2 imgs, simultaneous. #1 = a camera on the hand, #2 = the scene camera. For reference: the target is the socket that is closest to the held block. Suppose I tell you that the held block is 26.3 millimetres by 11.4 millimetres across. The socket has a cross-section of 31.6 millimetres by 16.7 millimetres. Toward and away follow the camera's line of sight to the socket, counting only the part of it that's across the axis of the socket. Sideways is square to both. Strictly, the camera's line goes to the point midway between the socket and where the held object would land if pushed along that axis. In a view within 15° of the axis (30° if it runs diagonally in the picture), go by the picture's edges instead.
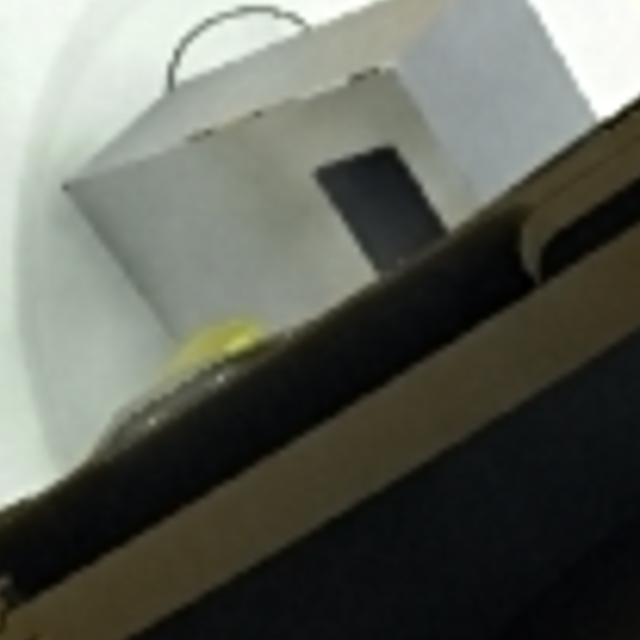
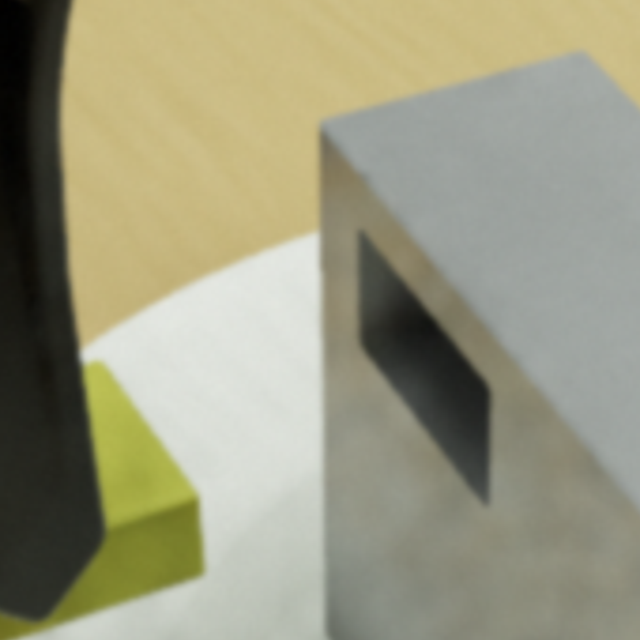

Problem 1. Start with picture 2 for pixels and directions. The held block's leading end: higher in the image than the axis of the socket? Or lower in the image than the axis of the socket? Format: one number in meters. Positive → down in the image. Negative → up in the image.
0.0021
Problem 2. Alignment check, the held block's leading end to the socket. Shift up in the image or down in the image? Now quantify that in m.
0.0021 m up
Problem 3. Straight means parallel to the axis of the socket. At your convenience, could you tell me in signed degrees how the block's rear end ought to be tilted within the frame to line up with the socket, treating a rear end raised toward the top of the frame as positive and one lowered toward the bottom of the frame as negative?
+2.0°
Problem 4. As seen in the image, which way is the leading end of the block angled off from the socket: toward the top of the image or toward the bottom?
top
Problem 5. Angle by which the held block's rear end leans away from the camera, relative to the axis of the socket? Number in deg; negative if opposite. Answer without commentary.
0.7
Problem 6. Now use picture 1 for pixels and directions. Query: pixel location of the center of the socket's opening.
x=407, y=246
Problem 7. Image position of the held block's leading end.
x=284, y=400
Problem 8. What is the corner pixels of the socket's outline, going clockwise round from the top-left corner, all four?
x=308, y=169, x=393, y=142, x=507, y=325, x=420, y=340
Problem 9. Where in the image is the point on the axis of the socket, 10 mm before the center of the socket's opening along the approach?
x=373, y=289
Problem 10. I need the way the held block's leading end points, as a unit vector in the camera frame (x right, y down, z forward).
[0.56, -0.61, 0.56]
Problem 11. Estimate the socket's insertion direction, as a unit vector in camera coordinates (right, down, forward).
[0.55, -0.59, 0.59]
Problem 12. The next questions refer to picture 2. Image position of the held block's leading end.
x=154, y=464
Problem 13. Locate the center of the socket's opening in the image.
x=422, y=365
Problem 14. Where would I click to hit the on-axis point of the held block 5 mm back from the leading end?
x=111, y=478
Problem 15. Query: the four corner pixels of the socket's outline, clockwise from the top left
x=358, y=225, x=491, y=388, x=489, y=512, x=359, y=344
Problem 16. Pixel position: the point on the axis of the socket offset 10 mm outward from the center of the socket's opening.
x=338, y=389
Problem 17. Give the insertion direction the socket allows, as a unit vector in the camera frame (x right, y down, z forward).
[0.94, -0.23, 0.26]
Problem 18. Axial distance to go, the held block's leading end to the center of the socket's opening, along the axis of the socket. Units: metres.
0.0322 m
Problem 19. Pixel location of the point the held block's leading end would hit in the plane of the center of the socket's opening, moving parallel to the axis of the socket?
x=427, y=384
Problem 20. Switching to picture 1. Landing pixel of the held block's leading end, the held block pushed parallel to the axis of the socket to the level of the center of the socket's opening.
x=403, y=256
